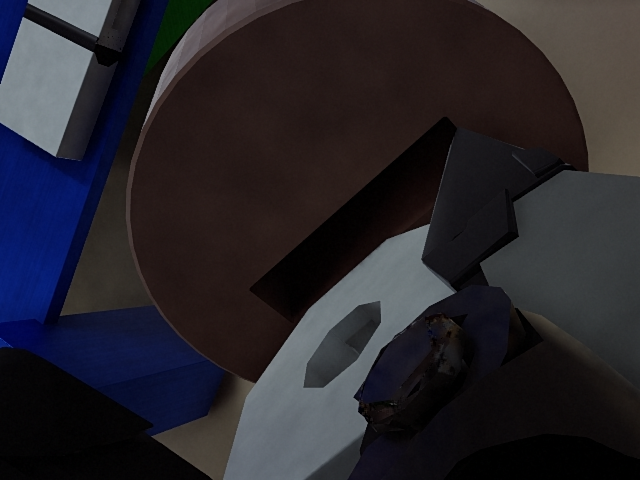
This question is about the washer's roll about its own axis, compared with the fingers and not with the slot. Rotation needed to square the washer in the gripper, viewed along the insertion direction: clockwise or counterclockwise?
Counterclockwise

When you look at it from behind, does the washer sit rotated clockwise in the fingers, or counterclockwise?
clockwise

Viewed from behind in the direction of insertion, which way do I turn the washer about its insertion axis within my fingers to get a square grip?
Anticlockwise

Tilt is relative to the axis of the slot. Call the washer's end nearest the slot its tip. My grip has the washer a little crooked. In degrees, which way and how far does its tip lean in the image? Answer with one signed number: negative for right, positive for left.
-7°

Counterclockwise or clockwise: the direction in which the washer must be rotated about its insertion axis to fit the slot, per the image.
clockwise

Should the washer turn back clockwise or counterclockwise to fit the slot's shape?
clockwise

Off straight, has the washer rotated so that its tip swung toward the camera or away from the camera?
Away from the camera

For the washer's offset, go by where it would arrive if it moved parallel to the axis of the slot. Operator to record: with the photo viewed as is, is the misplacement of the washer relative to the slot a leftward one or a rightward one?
Leftward

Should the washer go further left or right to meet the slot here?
right

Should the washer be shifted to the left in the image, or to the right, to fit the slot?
It should be shifted to the right.

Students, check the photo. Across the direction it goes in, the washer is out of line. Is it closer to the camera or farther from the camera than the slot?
Farther

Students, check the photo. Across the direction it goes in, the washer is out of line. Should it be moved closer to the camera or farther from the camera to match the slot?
Closer
